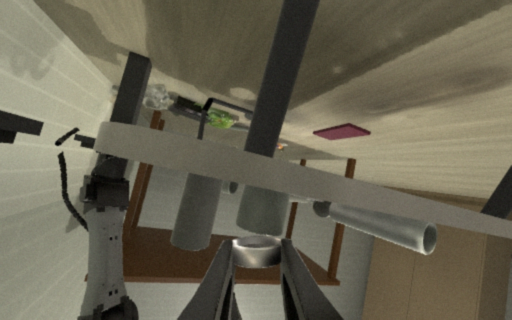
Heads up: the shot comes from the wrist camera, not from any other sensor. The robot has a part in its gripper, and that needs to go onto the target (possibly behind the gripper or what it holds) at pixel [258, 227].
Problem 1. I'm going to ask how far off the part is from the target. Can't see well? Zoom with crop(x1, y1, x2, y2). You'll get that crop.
crop(220, 170, 330, 280)
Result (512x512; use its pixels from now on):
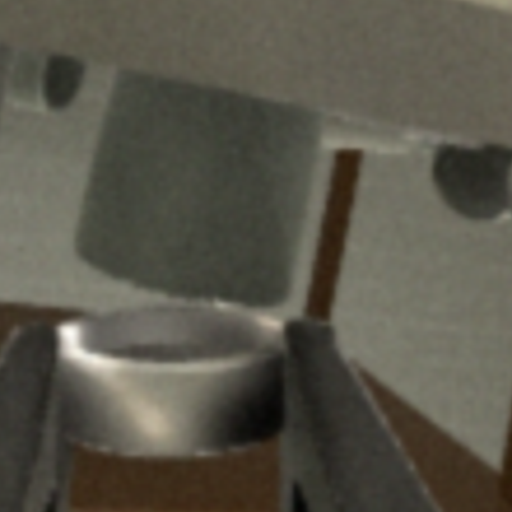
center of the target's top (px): (180, 267)
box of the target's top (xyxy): [72, 232, 290, 308]
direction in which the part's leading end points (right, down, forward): [-0.01, -0.99, 0.15]
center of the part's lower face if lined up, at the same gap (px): (171, 311)
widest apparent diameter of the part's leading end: 244 px
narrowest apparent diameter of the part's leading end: 64 px
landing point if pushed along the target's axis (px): (181, 284)

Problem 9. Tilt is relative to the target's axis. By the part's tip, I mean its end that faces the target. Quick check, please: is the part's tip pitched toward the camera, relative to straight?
No
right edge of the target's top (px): (291, 294)
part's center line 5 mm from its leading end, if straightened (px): (161, 379)
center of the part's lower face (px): (171, 332)
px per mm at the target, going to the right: 8.6
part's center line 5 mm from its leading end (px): (171, 381)

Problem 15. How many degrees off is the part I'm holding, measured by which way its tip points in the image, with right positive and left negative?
-13.1°

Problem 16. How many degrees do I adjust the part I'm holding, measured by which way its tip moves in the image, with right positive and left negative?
13.1°
